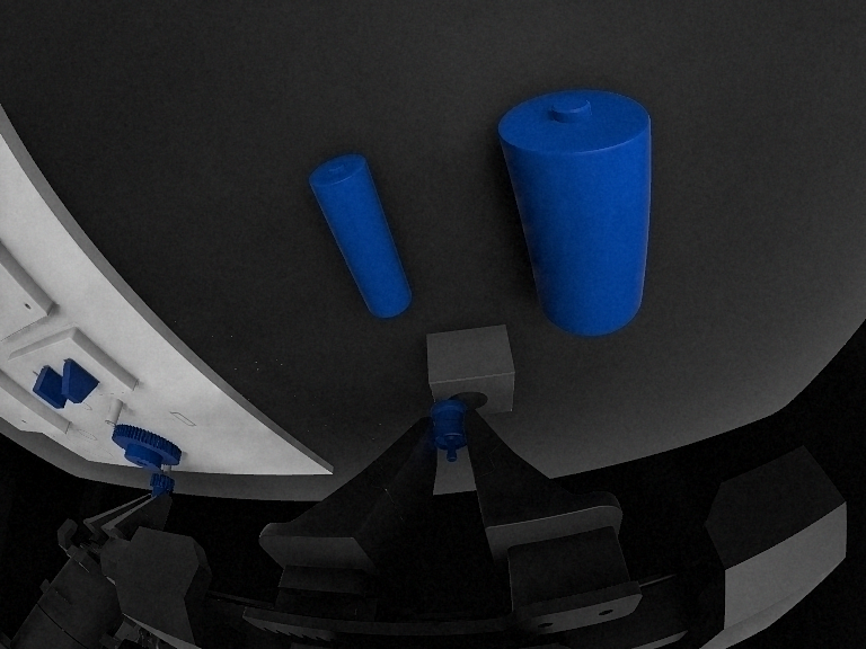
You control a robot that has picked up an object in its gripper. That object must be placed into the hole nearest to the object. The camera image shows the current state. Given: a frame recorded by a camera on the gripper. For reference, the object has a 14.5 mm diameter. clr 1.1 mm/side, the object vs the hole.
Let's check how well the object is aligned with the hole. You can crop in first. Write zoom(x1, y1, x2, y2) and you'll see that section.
zoom(380, 330, 520, 470)
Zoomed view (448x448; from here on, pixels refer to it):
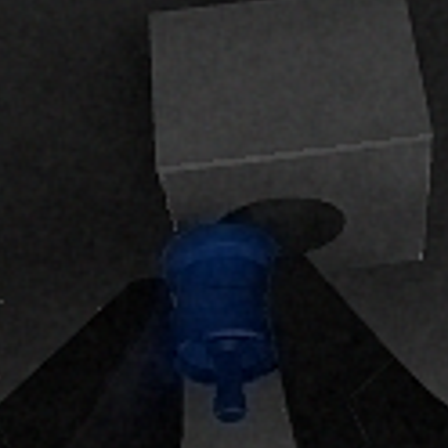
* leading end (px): (220,254)
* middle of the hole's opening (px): (279,228)
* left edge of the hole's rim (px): (213,235)
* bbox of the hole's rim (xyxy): [213, 197, 345, 257]
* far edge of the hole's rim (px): (280,257)
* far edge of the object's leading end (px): (224,285)
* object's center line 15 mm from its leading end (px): (227,361)
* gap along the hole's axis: 3.6 mm
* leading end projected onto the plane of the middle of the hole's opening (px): (218,228)
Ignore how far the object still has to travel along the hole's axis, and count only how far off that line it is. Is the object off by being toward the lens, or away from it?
Toward the lens, 1.7 mm.
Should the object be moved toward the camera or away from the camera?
away from the camera
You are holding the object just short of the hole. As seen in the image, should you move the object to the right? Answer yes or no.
Yes
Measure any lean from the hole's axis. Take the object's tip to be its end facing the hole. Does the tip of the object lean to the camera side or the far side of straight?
It leans to the far side, by 8°.
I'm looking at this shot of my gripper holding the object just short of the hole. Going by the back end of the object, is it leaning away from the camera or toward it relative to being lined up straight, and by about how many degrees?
Toward the camera, 8°
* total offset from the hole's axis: 7.7 mm
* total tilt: 8 deg
